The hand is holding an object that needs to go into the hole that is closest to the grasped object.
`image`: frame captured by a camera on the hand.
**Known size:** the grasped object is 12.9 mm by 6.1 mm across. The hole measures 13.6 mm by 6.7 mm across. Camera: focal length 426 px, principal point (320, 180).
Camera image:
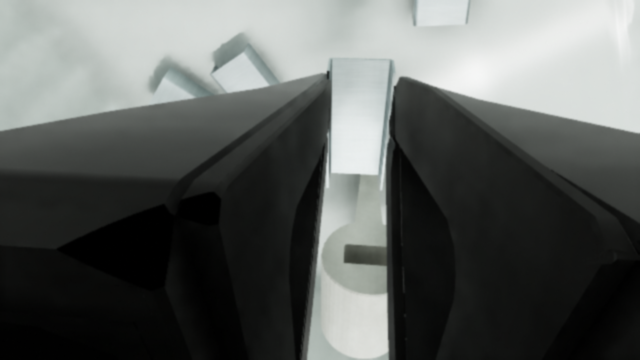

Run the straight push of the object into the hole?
No. Move the object 5.5 mm right and 1.7 mm towards the camera. Then guide it straight in.

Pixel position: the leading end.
(354, 180)

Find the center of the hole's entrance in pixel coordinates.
(369, 254)

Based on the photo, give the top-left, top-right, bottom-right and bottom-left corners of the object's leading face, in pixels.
(328, 171), (381, 173), (382, 190), (326, 187)

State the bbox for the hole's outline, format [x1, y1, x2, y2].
[343, 243, 394, 266]

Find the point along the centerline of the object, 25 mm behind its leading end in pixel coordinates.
(360, 85)

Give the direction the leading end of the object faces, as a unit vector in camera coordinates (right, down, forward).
[0.01, 0.77, 0.64]

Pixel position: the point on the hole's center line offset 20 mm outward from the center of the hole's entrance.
(375, 200)

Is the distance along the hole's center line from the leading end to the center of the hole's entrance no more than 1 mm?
No

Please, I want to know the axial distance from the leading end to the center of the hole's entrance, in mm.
24.2 mm

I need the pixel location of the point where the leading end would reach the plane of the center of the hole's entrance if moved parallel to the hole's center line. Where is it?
(349, 247)
